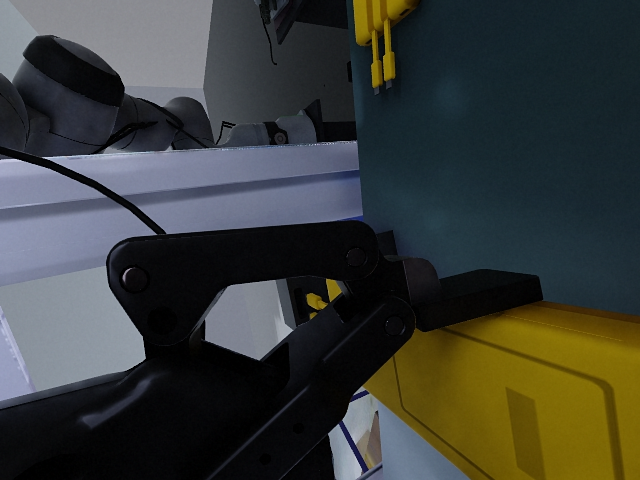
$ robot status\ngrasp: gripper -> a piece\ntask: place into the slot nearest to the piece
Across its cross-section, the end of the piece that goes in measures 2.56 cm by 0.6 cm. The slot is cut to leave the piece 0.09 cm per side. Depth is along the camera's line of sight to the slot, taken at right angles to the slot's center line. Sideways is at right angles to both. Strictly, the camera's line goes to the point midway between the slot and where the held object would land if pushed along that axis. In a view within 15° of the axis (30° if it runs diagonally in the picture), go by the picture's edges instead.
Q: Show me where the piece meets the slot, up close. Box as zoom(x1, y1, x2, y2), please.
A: zoom(250, 280, 350, 380)
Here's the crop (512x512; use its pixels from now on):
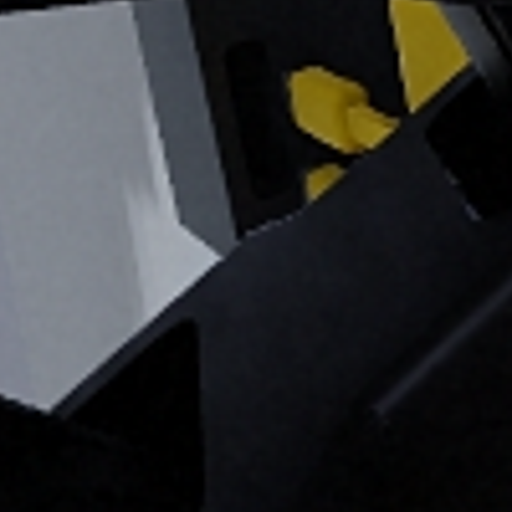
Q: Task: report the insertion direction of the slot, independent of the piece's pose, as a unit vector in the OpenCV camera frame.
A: [-0.41, 0.06, 0.91]
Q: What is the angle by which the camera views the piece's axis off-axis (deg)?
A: 25°
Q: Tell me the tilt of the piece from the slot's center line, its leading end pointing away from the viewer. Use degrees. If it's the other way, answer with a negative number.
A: -1
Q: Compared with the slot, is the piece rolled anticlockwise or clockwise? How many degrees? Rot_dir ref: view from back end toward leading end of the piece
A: clockwise, 1°
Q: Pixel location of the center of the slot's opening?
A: x=258, y=119
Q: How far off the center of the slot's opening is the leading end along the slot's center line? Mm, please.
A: 12.2 mm
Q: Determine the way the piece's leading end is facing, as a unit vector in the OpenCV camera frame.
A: [-0.42, 0.03, 0.91]
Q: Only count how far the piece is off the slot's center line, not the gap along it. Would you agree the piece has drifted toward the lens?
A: No
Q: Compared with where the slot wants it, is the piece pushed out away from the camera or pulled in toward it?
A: Pushed out
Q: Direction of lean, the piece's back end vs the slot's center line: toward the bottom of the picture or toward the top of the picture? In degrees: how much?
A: down, 1°
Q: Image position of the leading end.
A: x=300, y=137
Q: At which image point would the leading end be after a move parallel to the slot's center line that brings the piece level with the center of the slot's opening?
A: x=273, y=125
